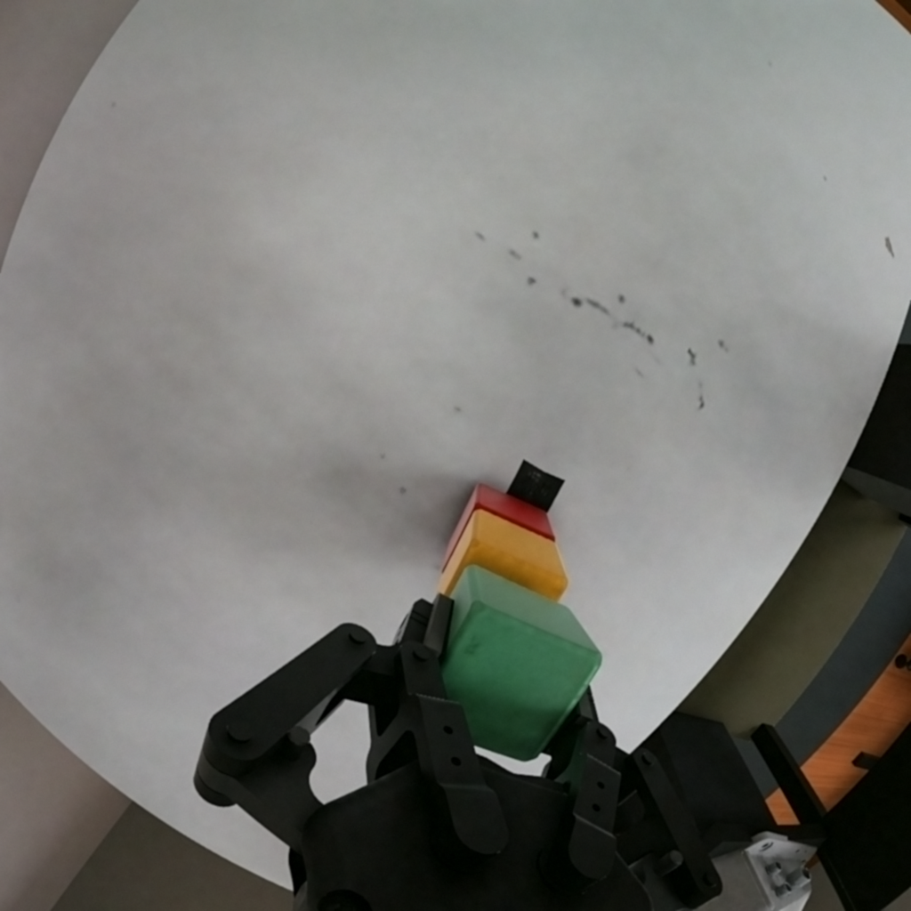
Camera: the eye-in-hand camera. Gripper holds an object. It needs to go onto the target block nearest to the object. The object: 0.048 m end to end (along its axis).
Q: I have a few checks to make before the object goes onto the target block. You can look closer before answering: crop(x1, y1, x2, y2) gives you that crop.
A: crop(270, 490, 610, 830)
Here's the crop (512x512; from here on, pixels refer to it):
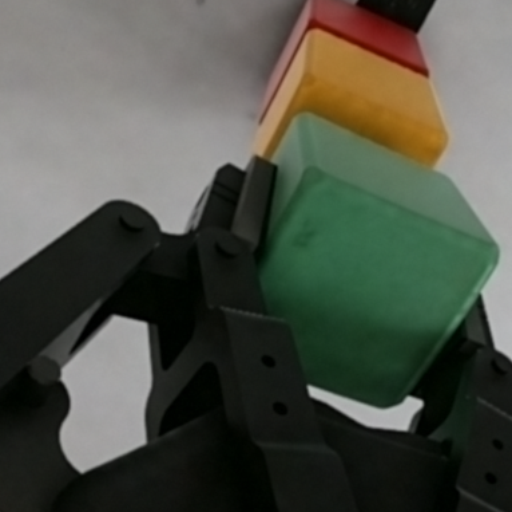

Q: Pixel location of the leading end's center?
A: x=336, y=217

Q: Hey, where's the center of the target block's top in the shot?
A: x=343, y=175

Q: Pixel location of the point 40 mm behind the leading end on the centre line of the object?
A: x=352, y=289

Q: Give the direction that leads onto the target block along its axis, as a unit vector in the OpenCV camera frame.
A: [0.08, -0.19, 0.98]

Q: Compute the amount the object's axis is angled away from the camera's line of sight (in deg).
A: 25°

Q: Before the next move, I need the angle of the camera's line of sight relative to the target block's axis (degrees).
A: 30°

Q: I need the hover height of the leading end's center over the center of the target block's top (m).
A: 0.018 m

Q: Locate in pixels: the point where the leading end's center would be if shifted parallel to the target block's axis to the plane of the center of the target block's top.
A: x=336, y=183

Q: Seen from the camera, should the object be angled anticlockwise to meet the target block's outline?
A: Yes

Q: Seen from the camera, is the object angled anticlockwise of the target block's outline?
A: No

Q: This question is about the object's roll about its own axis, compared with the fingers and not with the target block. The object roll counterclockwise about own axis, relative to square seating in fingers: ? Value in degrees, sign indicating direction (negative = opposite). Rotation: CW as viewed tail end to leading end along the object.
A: 2

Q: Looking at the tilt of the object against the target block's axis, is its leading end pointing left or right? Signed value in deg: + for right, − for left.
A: -6

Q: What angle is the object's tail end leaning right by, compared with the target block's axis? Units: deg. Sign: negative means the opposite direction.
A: 6

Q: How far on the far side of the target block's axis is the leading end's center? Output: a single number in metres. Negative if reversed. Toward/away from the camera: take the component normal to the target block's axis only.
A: 0.003

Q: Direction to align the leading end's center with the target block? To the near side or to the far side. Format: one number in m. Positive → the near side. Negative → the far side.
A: 0.003

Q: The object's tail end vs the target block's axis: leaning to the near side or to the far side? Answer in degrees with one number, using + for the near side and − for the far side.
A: 9

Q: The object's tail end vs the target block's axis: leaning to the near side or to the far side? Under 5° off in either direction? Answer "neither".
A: Near side

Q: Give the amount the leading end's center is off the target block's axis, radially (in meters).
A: 0.004 m
